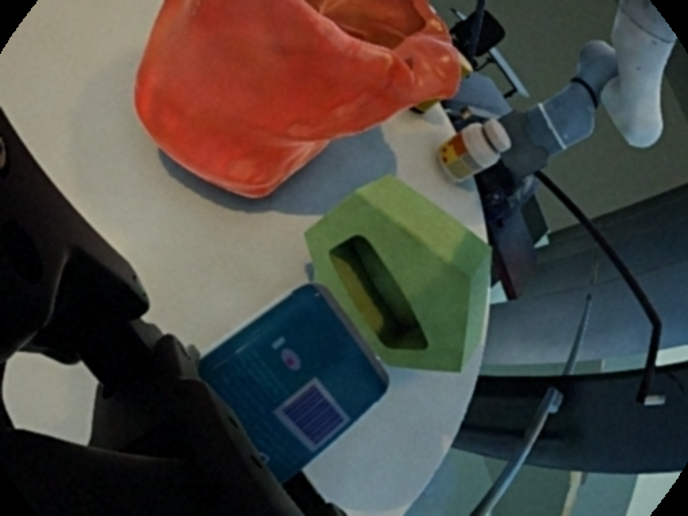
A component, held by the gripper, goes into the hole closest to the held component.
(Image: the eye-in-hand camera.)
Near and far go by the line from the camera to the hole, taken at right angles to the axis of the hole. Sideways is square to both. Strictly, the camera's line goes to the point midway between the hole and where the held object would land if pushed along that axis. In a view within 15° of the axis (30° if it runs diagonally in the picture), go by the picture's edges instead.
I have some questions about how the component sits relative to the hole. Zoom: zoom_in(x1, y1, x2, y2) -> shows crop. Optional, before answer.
zoom_in(220, 140, 570, 490)
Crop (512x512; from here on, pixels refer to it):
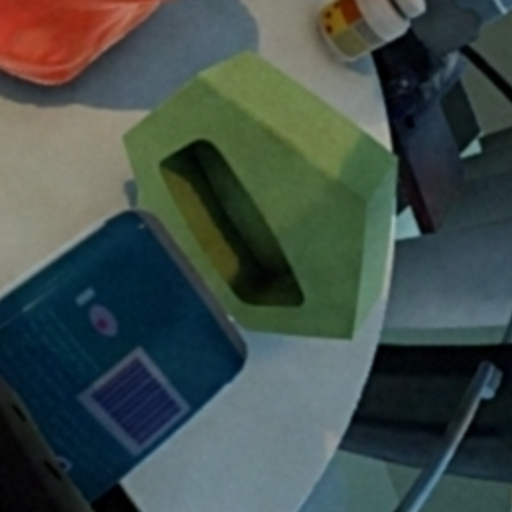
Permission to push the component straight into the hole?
No. Swing the component's tail end 6° towards the camera, pivoting on its leading end. Move the component 2.6 mm up in the image and 3.4 mm away from the camera. Then guide it straight in.
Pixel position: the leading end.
[184, 282]
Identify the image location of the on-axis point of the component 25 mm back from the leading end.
[120, 335]
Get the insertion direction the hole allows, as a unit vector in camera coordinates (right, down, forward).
[0.69, -0.47, 0.55]
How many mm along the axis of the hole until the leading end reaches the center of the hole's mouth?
25.4 mm
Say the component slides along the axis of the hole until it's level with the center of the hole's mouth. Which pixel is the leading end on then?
[237, 235]
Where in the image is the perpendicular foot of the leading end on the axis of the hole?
[175, 278]
